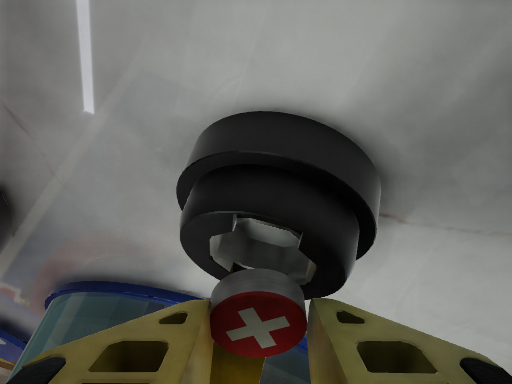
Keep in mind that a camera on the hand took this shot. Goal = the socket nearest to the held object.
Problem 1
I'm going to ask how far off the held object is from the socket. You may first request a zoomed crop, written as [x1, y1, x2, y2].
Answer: [150, 150, 350, 350]
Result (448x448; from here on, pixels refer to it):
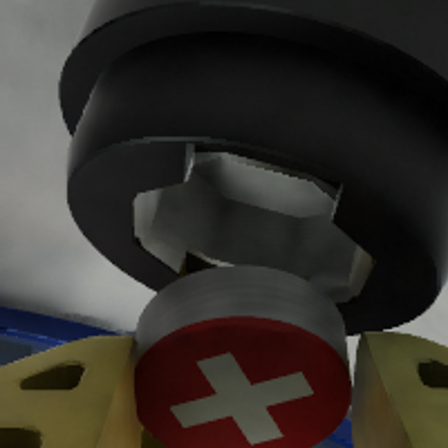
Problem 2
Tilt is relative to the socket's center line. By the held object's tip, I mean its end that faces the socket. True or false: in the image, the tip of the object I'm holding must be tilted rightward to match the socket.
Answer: True
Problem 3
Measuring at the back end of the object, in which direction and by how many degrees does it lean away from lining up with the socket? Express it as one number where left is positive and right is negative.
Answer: -12°
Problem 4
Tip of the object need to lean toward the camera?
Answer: Yes
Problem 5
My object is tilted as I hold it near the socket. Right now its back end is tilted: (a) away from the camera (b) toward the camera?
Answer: b
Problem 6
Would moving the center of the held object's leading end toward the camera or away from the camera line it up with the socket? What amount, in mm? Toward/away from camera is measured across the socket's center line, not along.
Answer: Toward, 5.0 mm
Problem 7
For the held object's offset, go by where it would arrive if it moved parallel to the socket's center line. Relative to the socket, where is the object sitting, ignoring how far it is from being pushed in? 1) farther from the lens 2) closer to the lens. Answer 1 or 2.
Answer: 1
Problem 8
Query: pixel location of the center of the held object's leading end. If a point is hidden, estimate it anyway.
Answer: (240, 337)
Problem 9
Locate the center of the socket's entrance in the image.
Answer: (248, 243)
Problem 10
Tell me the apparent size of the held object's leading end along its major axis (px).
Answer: 209 px
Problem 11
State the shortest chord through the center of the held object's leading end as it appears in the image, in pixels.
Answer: 141 px
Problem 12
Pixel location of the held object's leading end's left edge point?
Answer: (137, 324)
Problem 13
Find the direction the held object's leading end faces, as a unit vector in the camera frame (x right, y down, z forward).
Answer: [0.00, -0.57, 0.82]
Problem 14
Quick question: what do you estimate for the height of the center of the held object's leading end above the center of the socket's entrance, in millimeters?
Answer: 8.3 mm
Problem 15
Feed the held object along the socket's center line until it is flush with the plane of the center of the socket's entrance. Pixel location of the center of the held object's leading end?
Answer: (259, 267)
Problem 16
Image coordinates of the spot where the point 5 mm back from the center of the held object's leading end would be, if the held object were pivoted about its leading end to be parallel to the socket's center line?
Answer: (228, 382)
